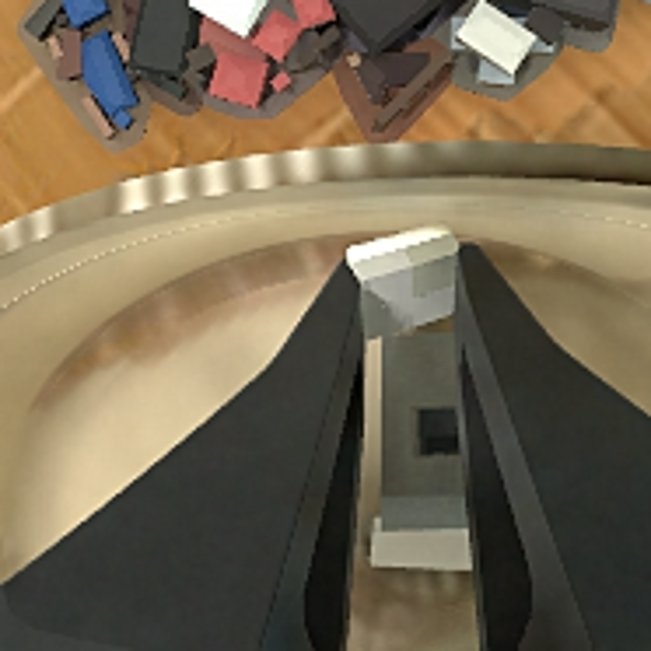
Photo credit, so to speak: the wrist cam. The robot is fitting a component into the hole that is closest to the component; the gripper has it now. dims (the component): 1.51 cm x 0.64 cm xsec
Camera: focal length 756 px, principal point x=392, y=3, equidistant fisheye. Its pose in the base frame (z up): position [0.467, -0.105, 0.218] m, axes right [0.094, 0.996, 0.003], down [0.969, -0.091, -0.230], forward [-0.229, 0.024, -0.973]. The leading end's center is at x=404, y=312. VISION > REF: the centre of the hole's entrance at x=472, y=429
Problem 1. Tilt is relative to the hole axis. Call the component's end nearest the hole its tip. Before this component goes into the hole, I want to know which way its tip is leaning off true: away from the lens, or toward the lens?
Away from the lens
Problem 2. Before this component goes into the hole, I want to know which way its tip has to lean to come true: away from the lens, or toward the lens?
Toward the lens
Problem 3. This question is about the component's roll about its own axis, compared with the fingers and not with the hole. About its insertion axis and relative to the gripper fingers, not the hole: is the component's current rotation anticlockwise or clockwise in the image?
anticlockwise
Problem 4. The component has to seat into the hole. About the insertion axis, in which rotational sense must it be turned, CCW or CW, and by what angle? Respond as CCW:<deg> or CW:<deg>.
CW:20
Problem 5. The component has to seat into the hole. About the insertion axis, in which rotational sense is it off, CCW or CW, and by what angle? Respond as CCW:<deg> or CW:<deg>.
CCW:20
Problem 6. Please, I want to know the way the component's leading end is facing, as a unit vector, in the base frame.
[0.71, -0.05, -0.70]
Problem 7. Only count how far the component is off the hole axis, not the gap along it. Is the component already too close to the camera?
No
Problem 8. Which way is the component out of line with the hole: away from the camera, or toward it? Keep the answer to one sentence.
It is out of line away from the camera.
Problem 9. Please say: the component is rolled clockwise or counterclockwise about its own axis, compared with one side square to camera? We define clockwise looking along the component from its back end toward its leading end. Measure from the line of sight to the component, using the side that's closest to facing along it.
counterclockwise
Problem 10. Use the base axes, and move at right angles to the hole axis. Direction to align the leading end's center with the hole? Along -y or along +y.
+y
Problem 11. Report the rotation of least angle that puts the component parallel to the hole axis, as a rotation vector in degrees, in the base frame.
[-1, -9, 0]
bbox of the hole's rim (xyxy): [417, 404, 529, 454]
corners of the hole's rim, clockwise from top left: x=417, y=408, x=521, y=404, x=529, y=448, x=418, y=454
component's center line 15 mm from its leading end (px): x=403, y=250
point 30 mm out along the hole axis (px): x=483, y=315
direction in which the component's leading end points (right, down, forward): [0.02, 0.85, 0.52]
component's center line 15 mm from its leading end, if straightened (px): x=404, y=239
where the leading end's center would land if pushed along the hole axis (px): x=404, y=418
